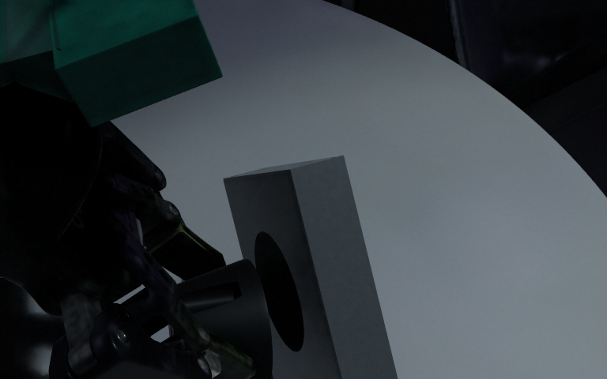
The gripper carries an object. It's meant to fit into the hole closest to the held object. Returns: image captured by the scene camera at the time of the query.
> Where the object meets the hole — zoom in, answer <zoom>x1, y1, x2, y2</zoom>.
<zoom>160, 139, 400, 379</zoom>
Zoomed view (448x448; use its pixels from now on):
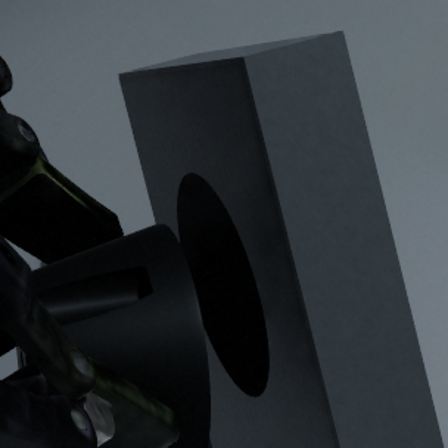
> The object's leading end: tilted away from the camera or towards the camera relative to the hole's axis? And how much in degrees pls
1 degree towards
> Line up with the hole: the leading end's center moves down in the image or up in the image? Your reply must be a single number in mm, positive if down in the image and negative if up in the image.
-11.4
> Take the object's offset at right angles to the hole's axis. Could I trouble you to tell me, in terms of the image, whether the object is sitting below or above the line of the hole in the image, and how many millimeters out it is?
Below, 11.4 mm
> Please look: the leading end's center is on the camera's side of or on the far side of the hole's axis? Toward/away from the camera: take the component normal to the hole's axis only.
Camera's side
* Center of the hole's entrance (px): (220, 284)
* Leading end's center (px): (175, 344)
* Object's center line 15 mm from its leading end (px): (118, 353)
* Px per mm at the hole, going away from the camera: 1.0
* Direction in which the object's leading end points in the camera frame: [0.95, -0.10, 0.31]
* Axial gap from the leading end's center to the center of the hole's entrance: 22.5 mm
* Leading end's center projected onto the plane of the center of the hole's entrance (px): (255, 318)
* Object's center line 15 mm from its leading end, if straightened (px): (121, 362)
